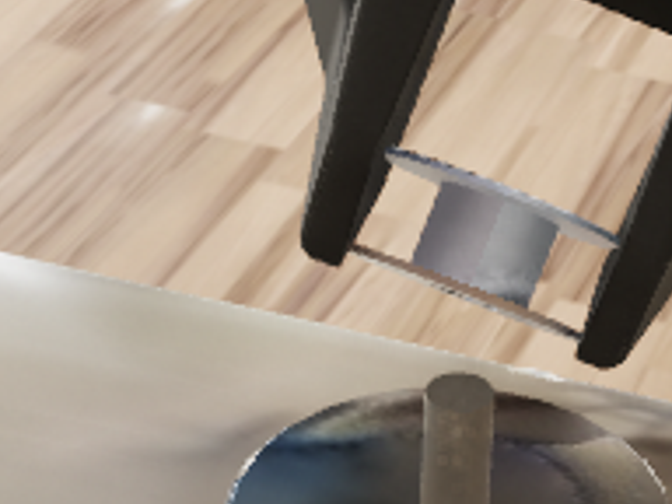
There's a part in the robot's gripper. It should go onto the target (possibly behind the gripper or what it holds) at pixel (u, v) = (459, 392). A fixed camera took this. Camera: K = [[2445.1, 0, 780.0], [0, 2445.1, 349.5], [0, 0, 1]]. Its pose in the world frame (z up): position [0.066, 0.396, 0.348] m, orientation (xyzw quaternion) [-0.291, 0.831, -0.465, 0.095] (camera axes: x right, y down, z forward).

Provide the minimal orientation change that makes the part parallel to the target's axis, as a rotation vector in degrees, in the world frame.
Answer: [-38, -6, 0]
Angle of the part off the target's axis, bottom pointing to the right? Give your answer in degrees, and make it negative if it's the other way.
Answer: -19
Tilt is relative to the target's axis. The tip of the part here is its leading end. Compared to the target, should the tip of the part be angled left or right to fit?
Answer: Right.
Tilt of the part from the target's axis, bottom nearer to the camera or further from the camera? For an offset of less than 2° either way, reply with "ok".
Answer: Nearer
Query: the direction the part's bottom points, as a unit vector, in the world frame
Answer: [-0.10, 0.62, -0.78]
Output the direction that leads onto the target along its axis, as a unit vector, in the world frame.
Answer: [0.00, 0.00, -1.00]
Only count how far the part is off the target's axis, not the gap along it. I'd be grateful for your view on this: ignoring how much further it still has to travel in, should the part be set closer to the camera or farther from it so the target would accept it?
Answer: closer
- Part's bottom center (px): [464, 297]
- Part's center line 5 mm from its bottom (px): [487, 238]
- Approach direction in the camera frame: [-0.11, 0.83, 0.55]
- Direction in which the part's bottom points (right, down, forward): [-0.36, 0.93, -0.05]
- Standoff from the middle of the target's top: 8.6 mm
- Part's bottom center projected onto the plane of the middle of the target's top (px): [459, 385]
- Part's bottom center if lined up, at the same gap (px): [464, 303]
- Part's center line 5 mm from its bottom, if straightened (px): [466, 243]
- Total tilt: 39°
